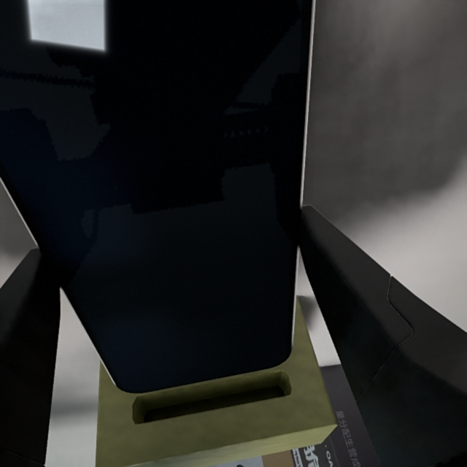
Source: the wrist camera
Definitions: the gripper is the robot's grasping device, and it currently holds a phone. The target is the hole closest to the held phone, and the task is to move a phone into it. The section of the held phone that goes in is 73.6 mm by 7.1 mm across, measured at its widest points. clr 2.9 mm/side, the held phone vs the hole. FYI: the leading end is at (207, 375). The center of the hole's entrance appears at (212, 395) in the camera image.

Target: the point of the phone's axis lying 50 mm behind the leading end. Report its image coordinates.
(191, 301)
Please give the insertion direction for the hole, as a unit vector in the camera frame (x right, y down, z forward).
[0.02, 0.62, 0.79]
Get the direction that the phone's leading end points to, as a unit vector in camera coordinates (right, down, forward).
[0.07, 0.75, 0.66]
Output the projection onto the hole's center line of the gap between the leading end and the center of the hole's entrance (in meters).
0.0338 m
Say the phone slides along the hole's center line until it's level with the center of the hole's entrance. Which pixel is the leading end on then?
(212, 396)
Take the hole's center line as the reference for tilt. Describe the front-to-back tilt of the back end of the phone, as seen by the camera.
Leaning away from the camera
